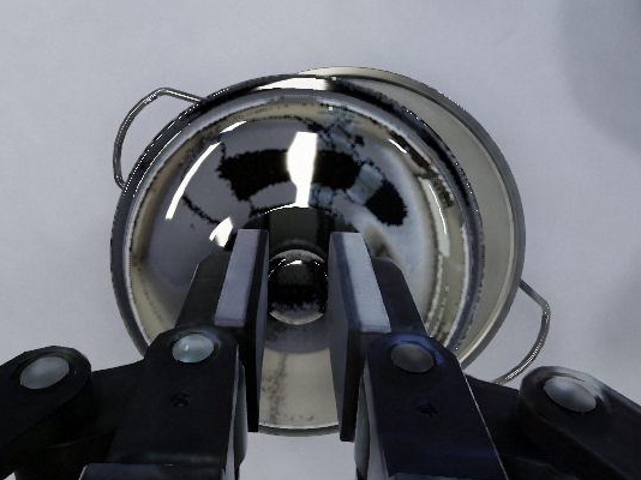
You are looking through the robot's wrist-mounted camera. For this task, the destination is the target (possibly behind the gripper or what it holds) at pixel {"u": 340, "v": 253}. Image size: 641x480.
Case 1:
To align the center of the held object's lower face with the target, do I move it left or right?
Right
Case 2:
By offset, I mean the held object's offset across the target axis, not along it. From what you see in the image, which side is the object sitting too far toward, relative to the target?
The left
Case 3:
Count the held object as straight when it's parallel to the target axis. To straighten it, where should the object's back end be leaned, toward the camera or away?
It should be leaned away from the camera.
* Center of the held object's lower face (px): (295, 263)
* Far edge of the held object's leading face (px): (324, 434)
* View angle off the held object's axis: 17.7°
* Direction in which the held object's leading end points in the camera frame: [0.03, -0.14, 0.99]
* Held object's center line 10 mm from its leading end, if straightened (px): (296, 279)
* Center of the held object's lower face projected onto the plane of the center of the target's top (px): (295, 257)
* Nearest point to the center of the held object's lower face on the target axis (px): (342, 259)
